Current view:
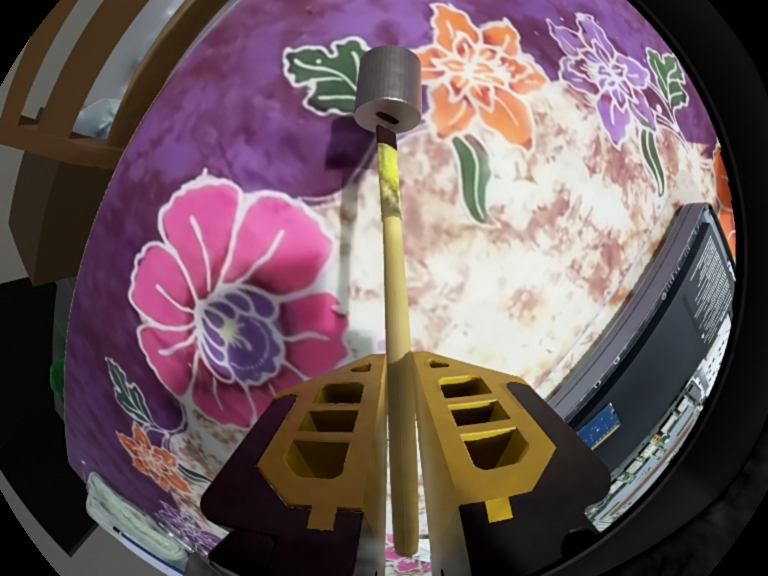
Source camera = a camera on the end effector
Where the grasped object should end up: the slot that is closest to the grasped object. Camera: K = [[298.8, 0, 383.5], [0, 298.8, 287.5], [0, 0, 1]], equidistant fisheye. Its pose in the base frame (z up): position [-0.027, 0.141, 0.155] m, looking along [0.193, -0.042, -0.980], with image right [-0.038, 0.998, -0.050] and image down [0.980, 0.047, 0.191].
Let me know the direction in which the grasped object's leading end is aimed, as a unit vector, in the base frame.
[-0.94, -0.10, -0.34]
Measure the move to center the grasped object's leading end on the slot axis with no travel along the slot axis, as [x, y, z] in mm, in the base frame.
[-1.2, 0.8, 5.8]
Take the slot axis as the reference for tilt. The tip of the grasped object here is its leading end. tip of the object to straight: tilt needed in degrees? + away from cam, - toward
-8°
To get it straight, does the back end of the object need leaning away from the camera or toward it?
Away from the camera
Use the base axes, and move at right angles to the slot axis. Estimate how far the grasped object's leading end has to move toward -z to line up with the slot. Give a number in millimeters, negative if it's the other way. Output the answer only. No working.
-6
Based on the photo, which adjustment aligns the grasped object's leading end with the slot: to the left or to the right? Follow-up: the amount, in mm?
0 mm
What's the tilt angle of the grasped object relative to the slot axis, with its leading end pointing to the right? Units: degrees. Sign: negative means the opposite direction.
-5
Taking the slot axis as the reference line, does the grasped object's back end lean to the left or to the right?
Right
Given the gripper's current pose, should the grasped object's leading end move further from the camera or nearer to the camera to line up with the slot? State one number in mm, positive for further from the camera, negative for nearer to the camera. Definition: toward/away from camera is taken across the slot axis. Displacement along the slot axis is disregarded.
-6
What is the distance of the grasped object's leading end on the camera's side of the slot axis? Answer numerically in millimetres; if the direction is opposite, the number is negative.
-6
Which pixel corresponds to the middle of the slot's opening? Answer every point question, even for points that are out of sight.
(387, 118)
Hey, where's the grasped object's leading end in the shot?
(385, 128)
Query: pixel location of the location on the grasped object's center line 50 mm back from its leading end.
(392, 244)
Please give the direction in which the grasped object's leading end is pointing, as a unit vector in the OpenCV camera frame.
[-0.05, -0.99, 0.16]
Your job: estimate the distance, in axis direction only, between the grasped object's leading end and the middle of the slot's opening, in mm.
2 mm
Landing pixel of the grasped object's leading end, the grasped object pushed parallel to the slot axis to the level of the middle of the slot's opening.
(385, 125)
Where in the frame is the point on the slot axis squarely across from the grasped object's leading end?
(387, 121)
